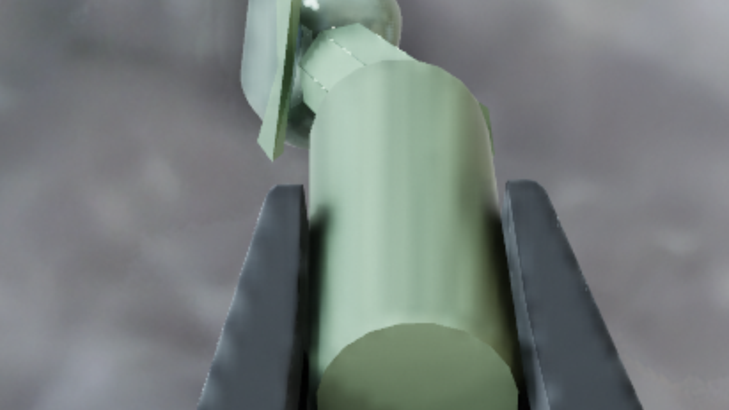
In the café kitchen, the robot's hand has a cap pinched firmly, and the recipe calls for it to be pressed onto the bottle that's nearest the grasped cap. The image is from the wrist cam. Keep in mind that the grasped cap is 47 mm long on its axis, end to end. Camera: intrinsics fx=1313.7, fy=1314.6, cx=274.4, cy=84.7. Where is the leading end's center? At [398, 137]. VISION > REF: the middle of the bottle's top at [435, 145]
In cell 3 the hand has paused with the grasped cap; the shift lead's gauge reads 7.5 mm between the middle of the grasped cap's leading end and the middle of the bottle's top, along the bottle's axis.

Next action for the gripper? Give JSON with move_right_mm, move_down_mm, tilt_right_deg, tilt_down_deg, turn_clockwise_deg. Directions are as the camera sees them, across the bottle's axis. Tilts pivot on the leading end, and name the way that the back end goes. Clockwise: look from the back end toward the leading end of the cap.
{"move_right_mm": 7.1, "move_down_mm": 3.4, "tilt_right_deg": 14, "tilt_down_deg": -14, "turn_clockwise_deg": 0}
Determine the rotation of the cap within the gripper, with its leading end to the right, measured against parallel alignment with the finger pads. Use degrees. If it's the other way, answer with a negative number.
0
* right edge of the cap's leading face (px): [486, 143]
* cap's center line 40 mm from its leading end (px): [413, 352]
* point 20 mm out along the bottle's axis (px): [492, 192]
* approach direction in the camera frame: [-0.20, -0.22, 0.96]
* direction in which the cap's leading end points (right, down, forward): [0.05, -0.45, 0.89]
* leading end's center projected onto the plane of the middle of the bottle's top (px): [380, 121]
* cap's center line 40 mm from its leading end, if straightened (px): [530, 253]
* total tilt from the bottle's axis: 20°
